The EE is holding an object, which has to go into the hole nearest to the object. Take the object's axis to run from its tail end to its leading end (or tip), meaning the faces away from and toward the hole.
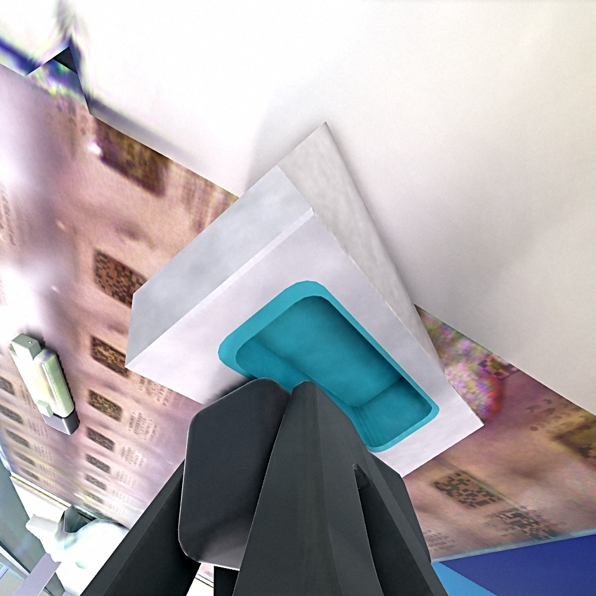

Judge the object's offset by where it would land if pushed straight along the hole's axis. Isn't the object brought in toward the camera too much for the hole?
No

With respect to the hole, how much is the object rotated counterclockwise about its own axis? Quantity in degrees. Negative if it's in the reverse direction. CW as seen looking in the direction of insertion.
-2

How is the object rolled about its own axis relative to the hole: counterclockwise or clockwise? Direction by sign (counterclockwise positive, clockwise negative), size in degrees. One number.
-2

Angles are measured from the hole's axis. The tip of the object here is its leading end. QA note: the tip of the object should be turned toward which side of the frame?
Left

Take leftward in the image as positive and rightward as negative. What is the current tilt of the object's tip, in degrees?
-9°
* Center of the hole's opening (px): (353, 389)
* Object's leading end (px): (312, 445)
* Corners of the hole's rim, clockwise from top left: (225, 358), (314, 286), (436, 410), (376, 450)
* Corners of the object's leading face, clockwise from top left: (187, 410), (264, 366), (398, 469), (342, 493)
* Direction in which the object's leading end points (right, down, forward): [-0.14, -0.63, 0.76]
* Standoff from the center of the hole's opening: 4.6 mm
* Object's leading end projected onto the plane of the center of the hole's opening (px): (306, 426)
